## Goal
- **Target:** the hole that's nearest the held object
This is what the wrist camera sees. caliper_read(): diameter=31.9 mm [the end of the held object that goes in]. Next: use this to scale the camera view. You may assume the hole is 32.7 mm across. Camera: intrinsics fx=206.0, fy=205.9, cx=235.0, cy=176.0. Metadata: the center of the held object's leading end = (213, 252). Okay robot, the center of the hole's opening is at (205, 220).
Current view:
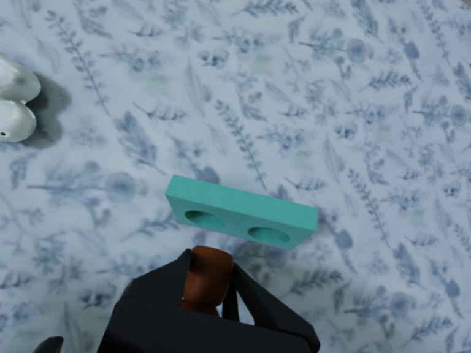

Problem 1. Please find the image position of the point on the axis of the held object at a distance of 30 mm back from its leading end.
(200, 299)

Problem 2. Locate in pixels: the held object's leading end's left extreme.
(193, 246)

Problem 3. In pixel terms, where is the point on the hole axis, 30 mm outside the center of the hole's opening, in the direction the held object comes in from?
(192, 260)

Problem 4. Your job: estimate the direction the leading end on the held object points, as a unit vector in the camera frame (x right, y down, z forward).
[0.22, -0.82, 0.53]

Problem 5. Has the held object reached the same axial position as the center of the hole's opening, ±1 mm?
No

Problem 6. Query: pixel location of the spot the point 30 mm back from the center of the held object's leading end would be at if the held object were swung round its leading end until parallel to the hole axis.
(200, 299)

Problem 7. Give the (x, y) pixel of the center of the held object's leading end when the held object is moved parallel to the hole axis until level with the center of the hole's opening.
(221, 224)

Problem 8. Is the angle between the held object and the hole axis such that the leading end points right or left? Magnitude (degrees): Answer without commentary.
0 degrees
